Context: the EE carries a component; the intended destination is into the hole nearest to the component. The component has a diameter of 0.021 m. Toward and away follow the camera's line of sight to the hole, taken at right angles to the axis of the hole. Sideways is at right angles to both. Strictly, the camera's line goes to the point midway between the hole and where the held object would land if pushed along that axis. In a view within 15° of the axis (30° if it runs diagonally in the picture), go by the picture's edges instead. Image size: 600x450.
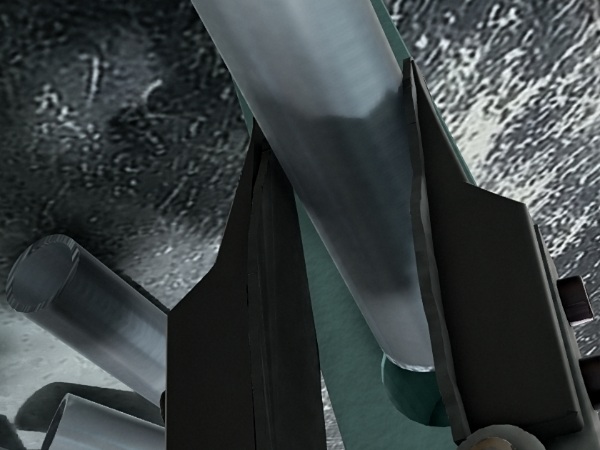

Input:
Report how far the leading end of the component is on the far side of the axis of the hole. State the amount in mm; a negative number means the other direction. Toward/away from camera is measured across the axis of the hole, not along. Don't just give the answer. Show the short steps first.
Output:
Leading end at (439, 319), hole at (446, 361)
Gap along the axis ≈ 2.9 mm
Pushed straight in, it lands at (444, 327)
Its miss has a component of 29.6 px further from the camera
Scale that way ≈ 5.44 px/mm
Offset = 29.6 / 5.44 = 5.4 mm
Answer: 5.4
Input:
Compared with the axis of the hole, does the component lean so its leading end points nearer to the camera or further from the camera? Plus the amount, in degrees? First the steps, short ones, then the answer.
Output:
If it were straight, the component would be seen about 32° from end-on
It's seen about 47° from end-on
Its tail end leans 47 - 32 = 15° further from the camera, so its leading end points nearer to the camera
Answer: 15° nearer
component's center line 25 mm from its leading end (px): (384, 208)
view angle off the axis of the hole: 30°
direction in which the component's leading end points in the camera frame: [0.38, 0.77, 0.51]
